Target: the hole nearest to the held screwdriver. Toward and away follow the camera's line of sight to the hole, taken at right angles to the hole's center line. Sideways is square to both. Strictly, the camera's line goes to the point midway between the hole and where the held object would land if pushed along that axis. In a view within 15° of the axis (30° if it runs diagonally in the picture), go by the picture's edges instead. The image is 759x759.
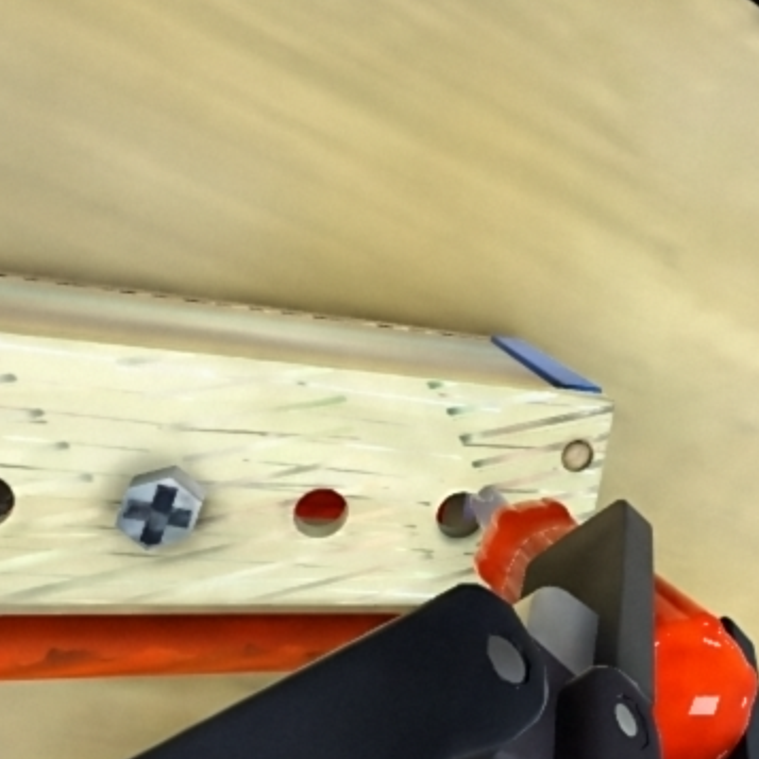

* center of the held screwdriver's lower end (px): (479, 497)
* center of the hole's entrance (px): (460, 515)
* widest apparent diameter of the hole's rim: 50 px
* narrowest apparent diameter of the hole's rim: 44 px
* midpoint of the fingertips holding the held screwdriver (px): (635, 601)
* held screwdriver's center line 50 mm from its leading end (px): (523, 544)
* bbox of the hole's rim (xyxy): [436, 492, 484, 538]
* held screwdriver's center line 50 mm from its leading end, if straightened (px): (525, 572)
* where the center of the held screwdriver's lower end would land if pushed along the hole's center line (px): (468, 481)
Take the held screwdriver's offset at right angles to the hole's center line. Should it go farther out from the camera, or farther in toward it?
Farther out from the camera, 8.2 mm.
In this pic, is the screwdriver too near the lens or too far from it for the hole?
Too near
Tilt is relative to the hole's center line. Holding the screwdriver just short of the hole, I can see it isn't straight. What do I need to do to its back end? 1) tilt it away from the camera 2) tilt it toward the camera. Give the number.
1
